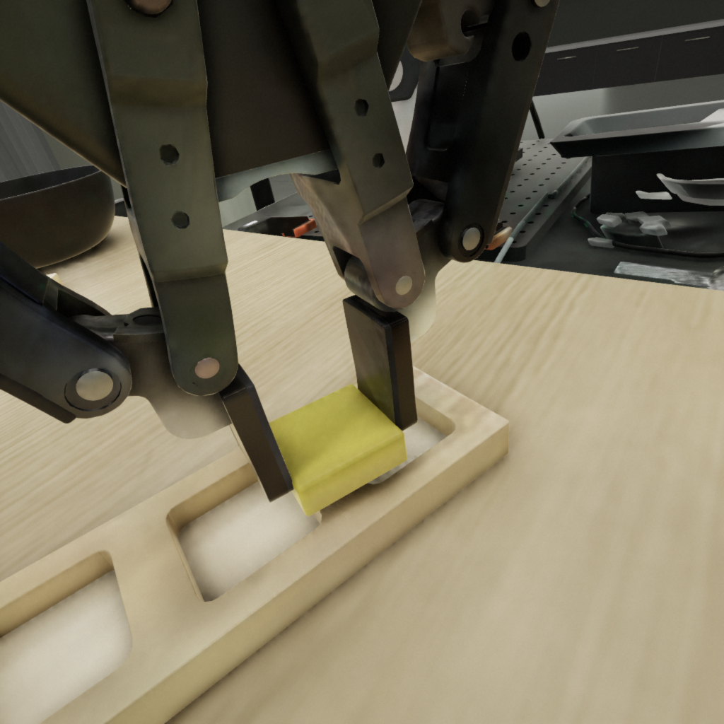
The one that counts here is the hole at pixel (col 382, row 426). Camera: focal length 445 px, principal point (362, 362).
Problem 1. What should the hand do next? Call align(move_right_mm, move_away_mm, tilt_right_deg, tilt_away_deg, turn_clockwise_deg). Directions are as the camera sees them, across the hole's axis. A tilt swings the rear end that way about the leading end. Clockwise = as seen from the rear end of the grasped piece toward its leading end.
align(16.0, 14.6, 0, 0, -6)
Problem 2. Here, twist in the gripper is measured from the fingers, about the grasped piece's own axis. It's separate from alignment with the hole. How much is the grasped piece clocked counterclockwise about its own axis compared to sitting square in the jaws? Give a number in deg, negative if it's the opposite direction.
0
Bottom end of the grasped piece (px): (335, 456)
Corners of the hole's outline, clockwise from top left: (308, 426), (389, 379), (461, 426), (372, 488)
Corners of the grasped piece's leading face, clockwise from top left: (268, 452), (357, 408), (409, 461), (307, 519)
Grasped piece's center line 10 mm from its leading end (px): (329, 431)
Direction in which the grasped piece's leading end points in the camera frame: [0.15, 0.82, 0.55]
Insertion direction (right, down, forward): [0.15, 0.82, 0.55]
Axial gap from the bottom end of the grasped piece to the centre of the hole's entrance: 5.8 mm
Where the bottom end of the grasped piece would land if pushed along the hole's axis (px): (339, 470)
